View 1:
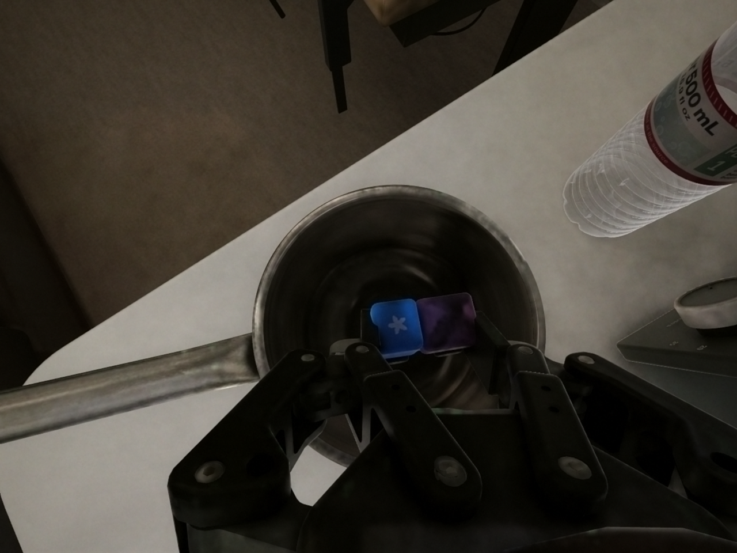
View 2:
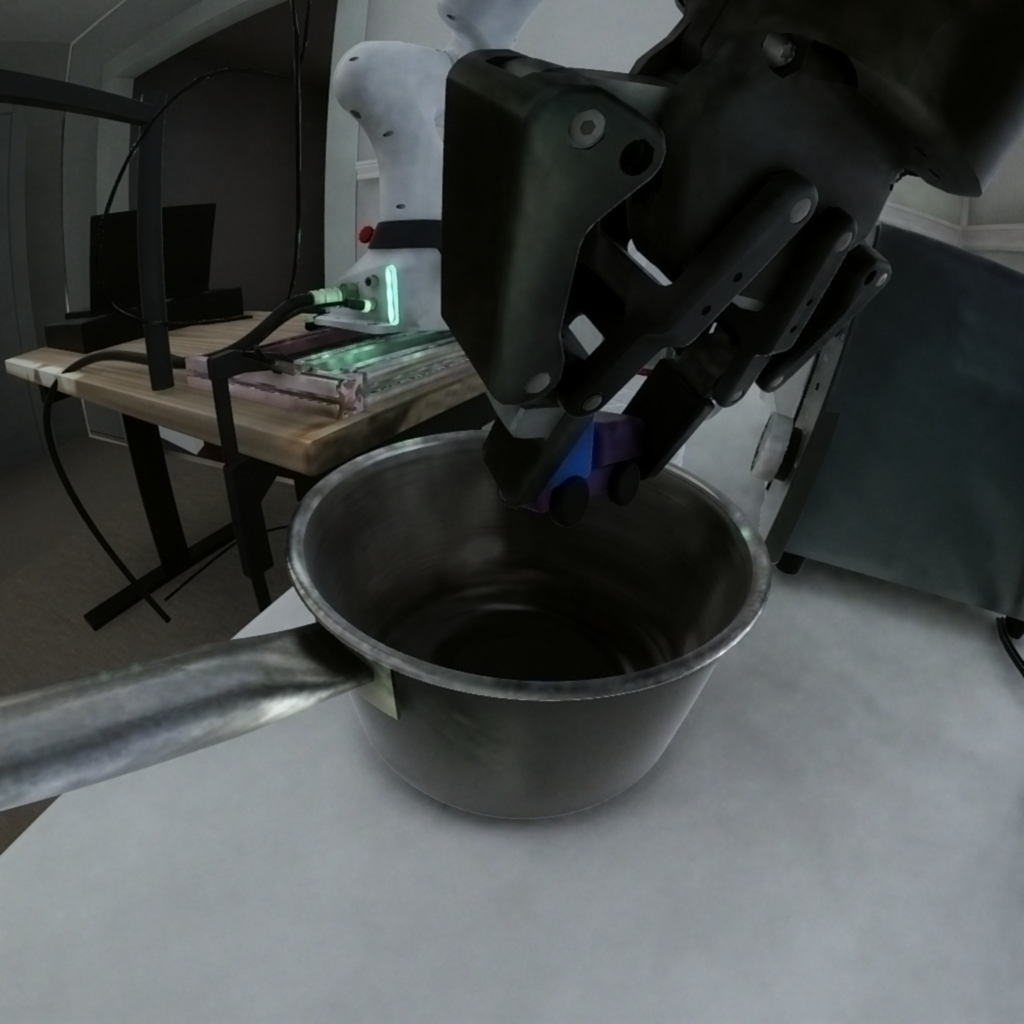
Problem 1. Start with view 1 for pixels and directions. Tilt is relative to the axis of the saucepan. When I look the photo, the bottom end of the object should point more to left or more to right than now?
right
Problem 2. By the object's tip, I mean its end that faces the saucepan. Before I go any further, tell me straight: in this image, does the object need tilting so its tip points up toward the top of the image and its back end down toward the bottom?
Yes
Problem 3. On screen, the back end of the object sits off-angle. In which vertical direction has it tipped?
Up
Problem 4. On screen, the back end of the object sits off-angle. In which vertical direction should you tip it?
Down
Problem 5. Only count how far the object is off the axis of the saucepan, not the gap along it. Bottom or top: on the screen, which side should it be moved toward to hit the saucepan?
top
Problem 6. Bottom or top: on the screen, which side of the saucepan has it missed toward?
bottom
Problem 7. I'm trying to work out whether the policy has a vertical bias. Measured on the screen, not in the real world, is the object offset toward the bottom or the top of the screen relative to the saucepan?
Bottom
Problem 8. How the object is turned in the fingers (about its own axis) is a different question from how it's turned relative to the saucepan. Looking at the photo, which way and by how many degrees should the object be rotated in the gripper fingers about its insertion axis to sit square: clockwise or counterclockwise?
clockwise, 9°
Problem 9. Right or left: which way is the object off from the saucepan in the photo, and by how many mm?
Right, 8.1 mm
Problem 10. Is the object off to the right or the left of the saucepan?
It's off to the right.
